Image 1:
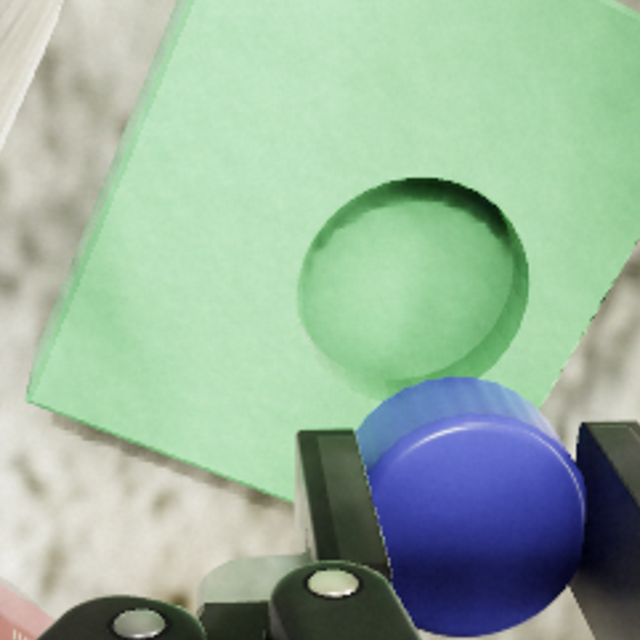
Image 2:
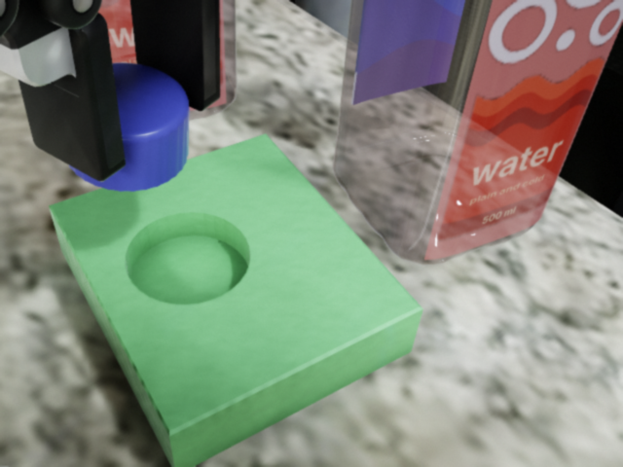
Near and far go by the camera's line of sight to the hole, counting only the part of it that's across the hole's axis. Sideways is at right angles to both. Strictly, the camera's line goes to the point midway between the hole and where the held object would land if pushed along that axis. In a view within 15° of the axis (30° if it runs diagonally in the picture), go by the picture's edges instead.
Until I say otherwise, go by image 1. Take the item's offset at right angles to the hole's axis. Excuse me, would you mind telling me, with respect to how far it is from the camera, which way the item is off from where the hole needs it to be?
Too far from the camera
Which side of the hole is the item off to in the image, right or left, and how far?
Left, 7.0 mm
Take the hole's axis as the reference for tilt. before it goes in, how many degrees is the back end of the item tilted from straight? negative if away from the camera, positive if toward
+6.7°
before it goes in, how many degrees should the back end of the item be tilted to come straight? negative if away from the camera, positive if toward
-6.7°
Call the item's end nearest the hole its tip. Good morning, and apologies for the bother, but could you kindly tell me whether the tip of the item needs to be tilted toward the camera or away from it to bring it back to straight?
Toward
